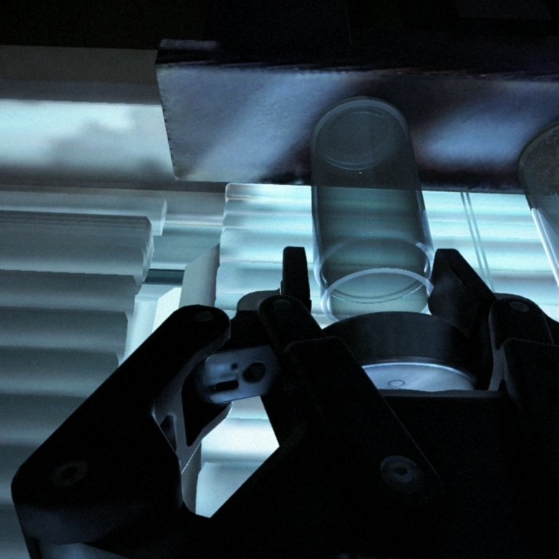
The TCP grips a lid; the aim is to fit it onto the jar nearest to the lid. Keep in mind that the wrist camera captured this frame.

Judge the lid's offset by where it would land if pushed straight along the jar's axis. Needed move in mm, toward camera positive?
-19.1 mm
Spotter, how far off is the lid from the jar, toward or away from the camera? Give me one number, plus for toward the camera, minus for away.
+19.1 mm
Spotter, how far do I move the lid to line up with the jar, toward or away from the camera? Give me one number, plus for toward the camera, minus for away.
-19.1 mm
